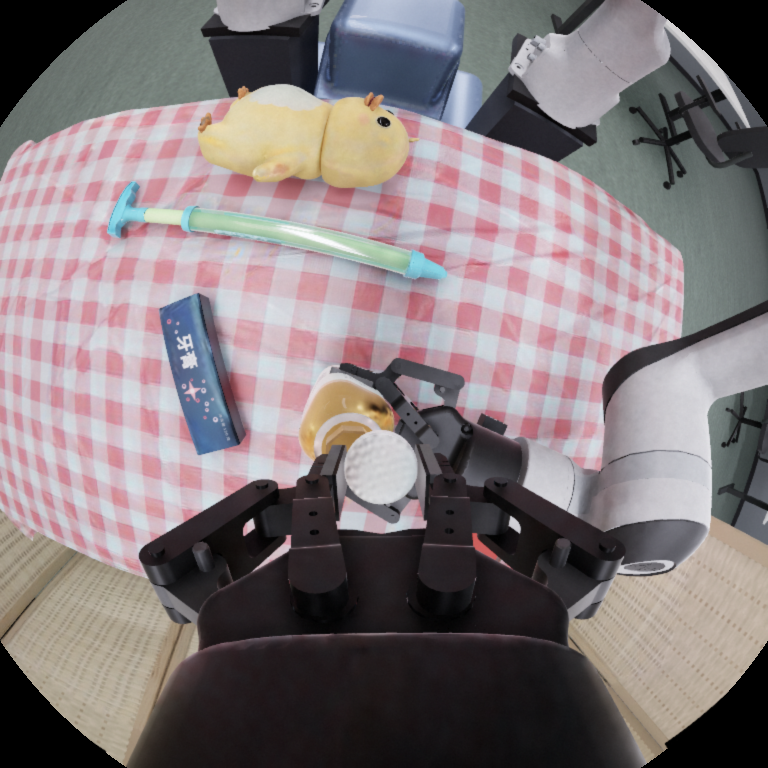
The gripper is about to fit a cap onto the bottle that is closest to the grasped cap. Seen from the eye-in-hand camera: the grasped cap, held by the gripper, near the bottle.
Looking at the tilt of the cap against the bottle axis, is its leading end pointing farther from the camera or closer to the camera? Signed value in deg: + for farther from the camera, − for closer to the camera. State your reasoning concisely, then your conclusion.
If it were straight, the cap would be seen about 25° from end-on
It's seen about 10° from end-on
Its back end leans 25 - 10 = 15° closer to the camera, so its leading end points farther from the camera
=> +15
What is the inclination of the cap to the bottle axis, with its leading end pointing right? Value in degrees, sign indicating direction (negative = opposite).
+5
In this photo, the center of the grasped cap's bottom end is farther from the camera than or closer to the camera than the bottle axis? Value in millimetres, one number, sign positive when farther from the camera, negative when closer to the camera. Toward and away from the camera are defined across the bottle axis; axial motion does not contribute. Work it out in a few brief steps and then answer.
Leading end at (380, 464), bottle at (351, 455)
Gap along the axis ≈ 14.4 mm
Pushed straight on, it lands at (376, 454)
Its miss has a component of 6.3 px farther from the camera
Scale that way ≈ 1.68 px/mm
Offset = 6.3 / 1.68 = 3.8 mm
=> +3.8
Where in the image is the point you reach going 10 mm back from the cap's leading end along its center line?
(380, 468)
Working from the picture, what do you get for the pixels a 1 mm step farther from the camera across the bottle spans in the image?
1.7
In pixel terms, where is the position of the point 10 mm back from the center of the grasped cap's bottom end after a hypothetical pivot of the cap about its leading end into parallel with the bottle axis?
(384, 472)
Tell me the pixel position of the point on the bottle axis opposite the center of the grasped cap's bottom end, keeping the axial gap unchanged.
(353, 465)
